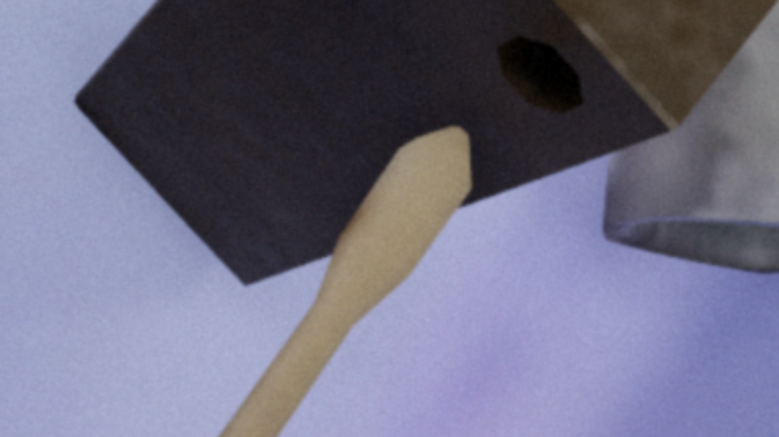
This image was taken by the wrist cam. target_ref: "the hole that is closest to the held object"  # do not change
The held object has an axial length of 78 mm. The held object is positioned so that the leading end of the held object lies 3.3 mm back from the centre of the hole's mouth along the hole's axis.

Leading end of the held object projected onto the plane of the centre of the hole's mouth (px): (487, 102)
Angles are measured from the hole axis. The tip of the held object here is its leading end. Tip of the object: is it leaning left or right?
Left.
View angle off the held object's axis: 49°
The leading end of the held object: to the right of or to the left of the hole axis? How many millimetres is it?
1.2 mm left
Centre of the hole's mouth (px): (539, 75)
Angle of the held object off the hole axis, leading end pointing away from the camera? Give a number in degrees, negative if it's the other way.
10
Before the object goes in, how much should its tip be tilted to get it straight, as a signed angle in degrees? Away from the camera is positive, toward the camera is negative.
-10°
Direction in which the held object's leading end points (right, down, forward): [0.53, -0.62, 0.58]
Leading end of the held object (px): (457, 136)
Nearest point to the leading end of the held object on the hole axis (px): (508, 110)
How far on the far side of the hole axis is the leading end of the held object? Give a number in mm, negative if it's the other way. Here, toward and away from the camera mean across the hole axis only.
5.8
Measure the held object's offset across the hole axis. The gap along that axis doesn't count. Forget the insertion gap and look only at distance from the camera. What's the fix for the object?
Move it toward the camera.
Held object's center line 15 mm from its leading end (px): (338, 306)
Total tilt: 11°
